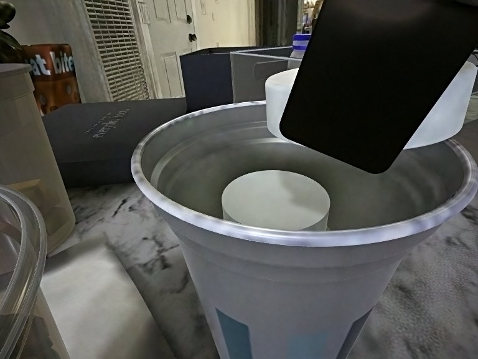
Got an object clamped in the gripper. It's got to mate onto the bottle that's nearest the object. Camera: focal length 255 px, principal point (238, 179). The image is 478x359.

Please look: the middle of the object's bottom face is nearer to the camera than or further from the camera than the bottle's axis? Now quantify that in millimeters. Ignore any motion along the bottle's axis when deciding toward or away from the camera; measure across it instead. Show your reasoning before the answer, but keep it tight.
Bottom at (352, 119), bottle at (274, 195)
Gap along the axis ≈ 32.2 mm
Pushed straight on, it lands at (335, 212)
Its miss has a component of 10.2 px nearer to the camera
Scale that way ≈ 1.6 px/mm
Offset = 10.2 / 1.6 = 6.4 mm
Answer: nearer, 6.4 mm
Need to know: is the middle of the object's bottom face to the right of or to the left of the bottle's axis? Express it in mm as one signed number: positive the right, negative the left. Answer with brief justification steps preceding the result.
Bottom at (352, 119), bottle at (274, 195)
Gap along the axis ≈ 32.2 mm
Pushed straight on, it lands at (335, 212)
Its miss has a component of 62.3 px to the right
Scale that way ≈ 2.86 px/mm
Offset = 62.3 / 2.86 = 21.8 mm
Answer: 21.8
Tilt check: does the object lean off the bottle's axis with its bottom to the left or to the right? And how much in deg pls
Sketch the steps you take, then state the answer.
Bottom at (352, 119)
10 mm back along its center line: (355, 81)
If it were straight, that would be at (359, 81)
The difference has a component of 3.1 px to the left
At about 4.19 px/mm, that's 3.1 / 4.19 = 0.7 mm
Its tail end leans asin(0.7 / 10) = 4° that way, so its bottom points to the right
Answer: right, 4°
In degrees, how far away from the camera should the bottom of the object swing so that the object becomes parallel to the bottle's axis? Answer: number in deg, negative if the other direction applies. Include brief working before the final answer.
If it were straight, the object would be seen about 73° from end-on
It's seen about 73° from end-on
Its tail end leans 73 - 73 = 0°
Answer: 0
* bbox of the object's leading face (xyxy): [267, 100, 461, 153]
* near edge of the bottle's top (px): (264, 230)
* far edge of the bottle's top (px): (281, 170)
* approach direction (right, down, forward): [0.05, 0.86, 0.50]
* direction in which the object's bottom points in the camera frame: [0.12, 0.87, 0.47]
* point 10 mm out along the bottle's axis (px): (275, 172)
